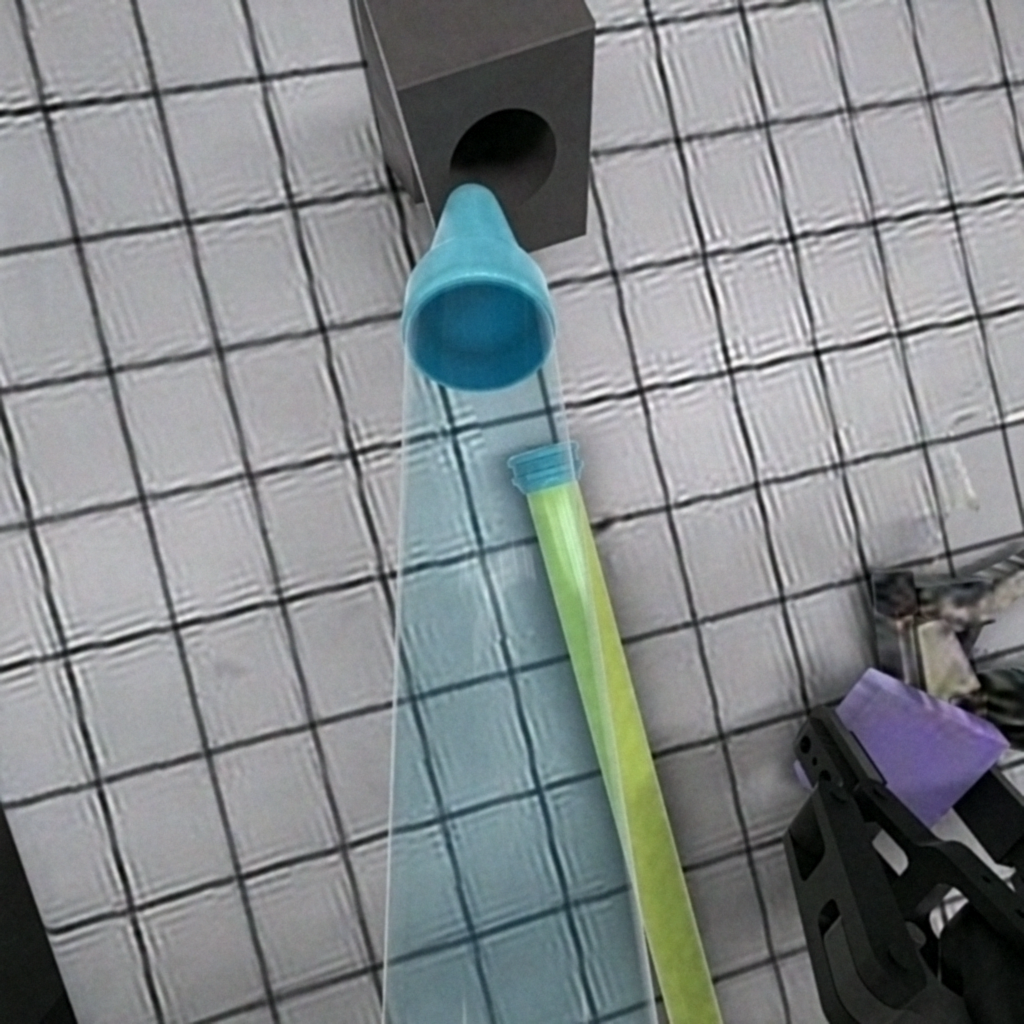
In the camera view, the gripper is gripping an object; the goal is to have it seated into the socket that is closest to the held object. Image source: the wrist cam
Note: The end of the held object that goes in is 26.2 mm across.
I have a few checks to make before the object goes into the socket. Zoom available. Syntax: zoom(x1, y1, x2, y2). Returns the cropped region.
zoom(290, 60, 820, 590)
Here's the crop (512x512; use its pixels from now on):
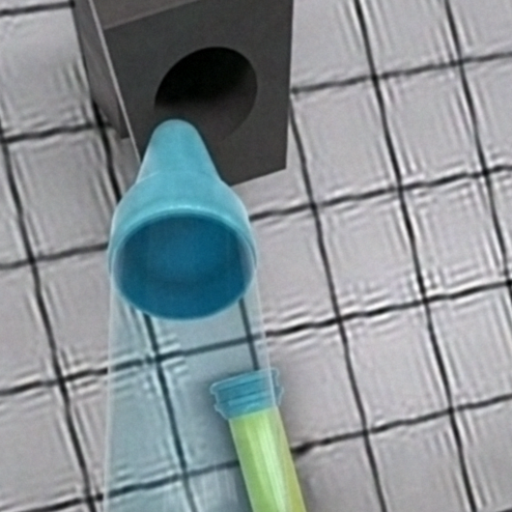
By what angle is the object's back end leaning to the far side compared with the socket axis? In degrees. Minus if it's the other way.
-14
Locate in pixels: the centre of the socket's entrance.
(206, 101)
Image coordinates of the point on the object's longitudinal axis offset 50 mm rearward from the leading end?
(184, 287)
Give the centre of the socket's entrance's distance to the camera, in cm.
16.2 cm
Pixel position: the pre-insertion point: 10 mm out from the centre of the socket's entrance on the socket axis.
(217, 130)
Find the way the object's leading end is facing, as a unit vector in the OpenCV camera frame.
[-0.07, -0.87, 0.49]
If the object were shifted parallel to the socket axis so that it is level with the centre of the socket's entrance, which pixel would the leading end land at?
(167, 117)
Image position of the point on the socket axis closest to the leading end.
(215, 126)
